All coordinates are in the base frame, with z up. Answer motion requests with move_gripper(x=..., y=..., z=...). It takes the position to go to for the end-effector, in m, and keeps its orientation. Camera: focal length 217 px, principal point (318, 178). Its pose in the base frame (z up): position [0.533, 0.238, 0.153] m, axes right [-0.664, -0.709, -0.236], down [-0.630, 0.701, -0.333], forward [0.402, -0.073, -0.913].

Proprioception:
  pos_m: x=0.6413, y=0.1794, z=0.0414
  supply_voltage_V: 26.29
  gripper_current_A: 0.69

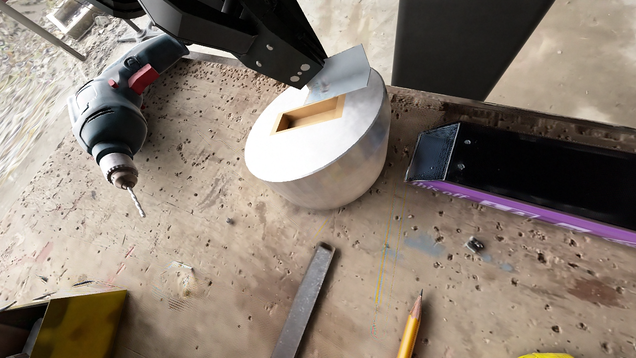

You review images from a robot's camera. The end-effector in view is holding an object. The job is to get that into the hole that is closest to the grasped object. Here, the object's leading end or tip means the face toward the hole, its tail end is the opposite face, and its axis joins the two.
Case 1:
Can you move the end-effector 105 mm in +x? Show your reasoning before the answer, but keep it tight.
Now at x=0.6413, y=0.1794, z=0.0414
Move by x=0.1050, y=0.0000, z=0.0000
x: 0.6413 + 0.1050 = 0.7463
y: 0.1794 + 0.0000 = 0.1794
z: 0.0414 + 0.0000 = 0.0414
Answer: move_gripper(x=0.7463, y=0.1794, z=0.0414)
